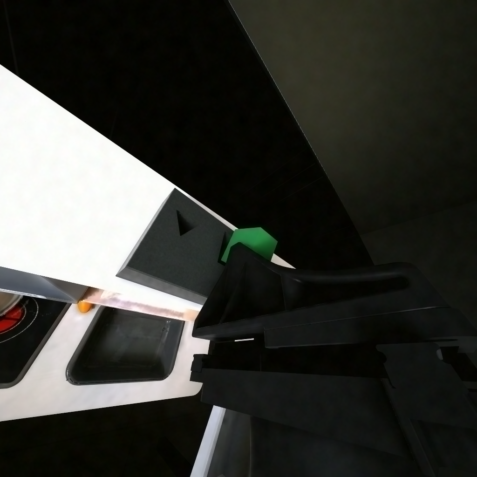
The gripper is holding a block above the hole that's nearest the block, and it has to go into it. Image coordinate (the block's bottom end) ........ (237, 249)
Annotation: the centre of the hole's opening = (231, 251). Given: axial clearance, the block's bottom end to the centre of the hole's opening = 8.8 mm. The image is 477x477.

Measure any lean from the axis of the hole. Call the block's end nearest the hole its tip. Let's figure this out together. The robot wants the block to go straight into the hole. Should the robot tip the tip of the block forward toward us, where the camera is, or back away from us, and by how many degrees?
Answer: Forward toward us, 17 degrees.
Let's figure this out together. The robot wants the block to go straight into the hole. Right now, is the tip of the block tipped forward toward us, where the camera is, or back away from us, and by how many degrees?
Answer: Back away from us, 17 degrees.
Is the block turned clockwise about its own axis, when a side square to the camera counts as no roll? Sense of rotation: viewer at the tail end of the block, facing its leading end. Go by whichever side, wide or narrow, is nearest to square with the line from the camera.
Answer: yes
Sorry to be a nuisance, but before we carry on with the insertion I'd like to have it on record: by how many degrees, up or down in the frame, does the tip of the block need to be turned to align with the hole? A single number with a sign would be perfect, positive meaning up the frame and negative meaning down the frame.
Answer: -16°
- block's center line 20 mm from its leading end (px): (249, 251)
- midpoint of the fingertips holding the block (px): (245, 250)
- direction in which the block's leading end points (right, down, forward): [-0.59, 0.00, 0.81]
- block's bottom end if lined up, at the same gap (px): (236, 249)
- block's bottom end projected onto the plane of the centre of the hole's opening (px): (231, 252)
